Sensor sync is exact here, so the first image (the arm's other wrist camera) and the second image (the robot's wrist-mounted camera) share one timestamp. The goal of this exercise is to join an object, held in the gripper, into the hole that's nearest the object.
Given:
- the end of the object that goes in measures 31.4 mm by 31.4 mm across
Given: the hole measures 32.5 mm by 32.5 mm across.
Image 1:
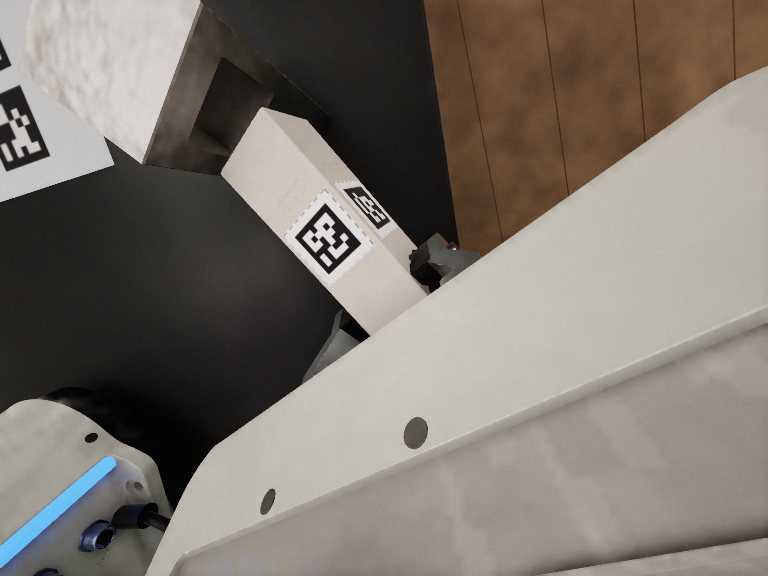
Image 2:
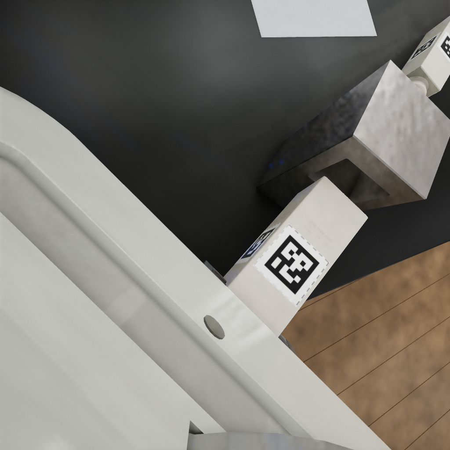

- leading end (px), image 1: (265, 144)
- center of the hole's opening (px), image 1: (233, 117)
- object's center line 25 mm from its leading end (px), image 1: (307, 191)
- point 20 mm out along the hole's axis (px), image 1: (274, 148)
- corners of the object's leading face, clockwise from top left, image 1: (260, 105), (306, 118), (268, 172), (218, 173)
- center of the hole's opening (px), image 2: (345, 184)
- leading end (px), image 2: (329, 204)
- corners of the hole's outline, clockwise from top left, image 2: (307, 176), (347, 158), (390, 195), (344, 205)
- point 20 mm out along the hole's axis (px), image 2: (332, 213)
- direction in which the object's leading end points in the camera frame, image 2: [0.67, -0.70, 0.27]
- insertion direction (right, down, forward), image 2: [0.50, -0.83, 0.25]
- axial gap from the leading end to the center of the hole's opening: 14.0 mm
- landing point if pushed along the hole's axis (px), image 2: (339, 184)
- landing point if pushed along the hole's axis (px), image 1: (237, 123)

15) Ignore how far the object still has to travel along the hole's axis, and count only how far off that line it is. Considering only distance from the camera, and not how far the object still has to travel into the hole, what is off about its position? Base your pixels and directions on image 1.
It is too far from the camera

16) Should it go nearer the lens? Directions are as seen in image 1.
Yes

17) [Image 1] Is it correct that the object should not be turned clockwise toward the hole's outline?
No

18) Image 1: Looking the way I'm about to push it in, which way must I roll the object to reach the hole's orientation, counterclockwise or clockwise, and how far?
Clockwise, 9.1°.

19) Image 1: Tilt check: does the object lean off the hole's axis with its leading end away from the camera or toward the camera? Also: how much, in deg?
toward, 3.7 degrees

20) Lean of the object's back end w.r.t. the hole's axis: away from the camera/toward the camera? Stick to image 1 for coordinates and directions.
away

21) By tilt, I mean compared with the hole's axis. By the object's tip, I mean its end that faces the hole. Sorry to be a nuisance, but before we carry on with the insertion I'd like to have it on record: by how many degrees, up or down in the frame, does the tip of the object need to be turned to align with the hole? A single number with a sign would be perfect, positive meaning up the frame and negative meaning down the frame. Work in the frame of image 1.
-11.8°

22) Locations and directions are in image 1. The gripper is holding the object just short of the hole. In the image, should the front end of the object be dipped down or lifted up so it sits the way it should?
down
